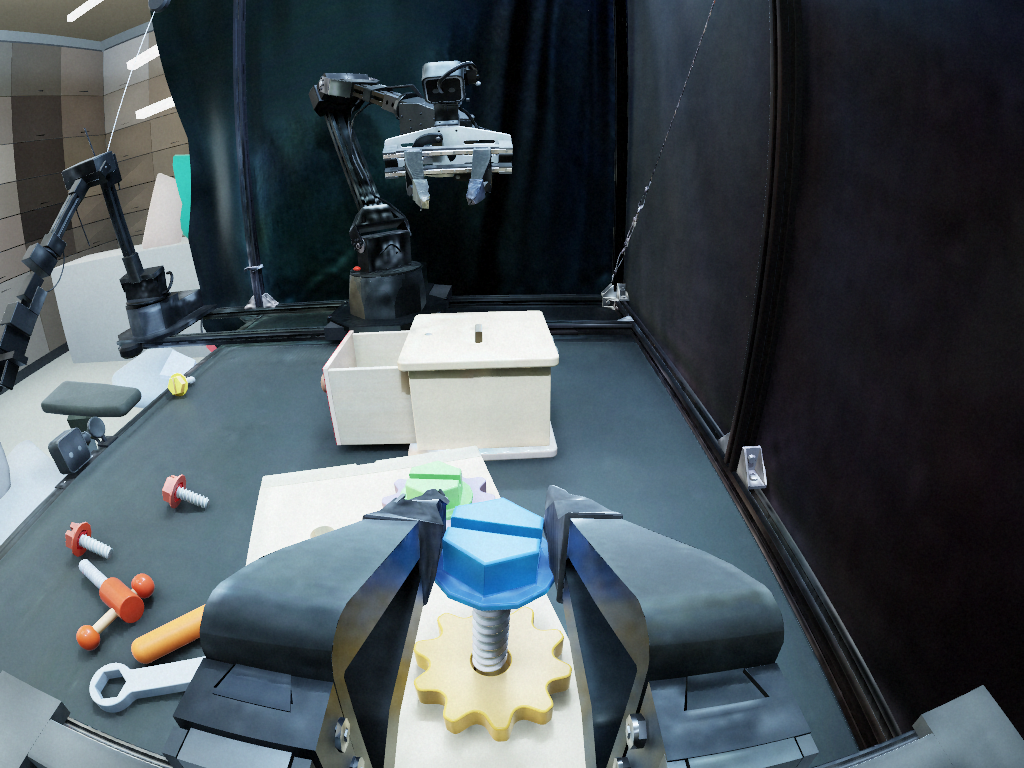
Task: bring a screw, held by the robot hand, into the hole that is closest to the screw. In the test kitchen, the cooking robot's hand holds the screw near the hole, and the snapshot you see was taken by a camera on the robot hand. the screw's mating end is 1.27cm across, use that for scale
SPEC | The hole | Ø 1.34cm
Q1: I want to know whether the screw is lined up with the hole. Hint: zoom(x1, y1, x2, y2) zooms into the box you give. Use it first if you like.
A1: zoom(420, 550, 560, 690)
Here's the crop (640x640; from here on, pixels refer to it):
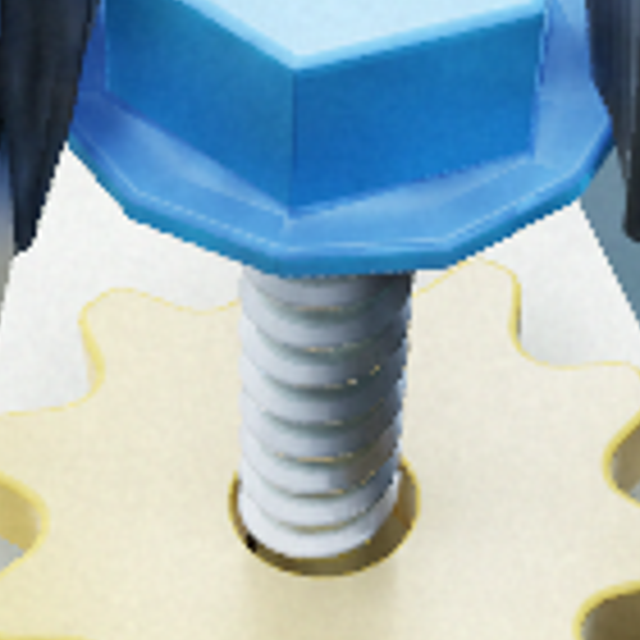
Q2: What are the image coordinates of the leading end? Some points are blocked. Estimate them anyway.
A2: (317, 503)
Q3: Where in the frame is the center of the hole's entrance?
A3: (323, 500)
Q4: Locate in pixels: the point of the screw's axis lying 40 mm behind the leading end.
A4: (331, 131)
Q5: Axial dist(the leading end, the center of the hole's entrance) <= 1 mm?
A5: Yes
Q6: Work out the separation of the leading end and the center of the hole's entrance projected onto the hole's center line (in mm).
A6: 0.9 mm
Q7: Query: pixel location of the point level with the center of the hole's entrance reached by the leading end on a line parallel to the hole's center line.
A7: (318, 509)
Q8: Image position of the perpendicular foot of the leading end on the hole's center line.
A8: (322, 494)
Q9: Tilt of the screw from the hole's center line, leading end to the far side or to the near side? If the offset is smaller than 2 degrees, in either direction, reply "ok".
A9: ok
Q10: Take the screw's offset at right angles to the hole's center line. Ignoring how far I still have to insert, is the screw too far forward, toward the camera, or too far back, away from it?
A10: It's too far forward.
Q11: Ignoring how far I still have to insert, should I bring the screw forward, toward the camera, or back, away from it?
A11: I should bring it back.
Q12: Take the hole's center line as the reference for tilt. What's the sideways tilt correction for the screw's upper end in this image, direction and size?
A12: Left, 3.5°
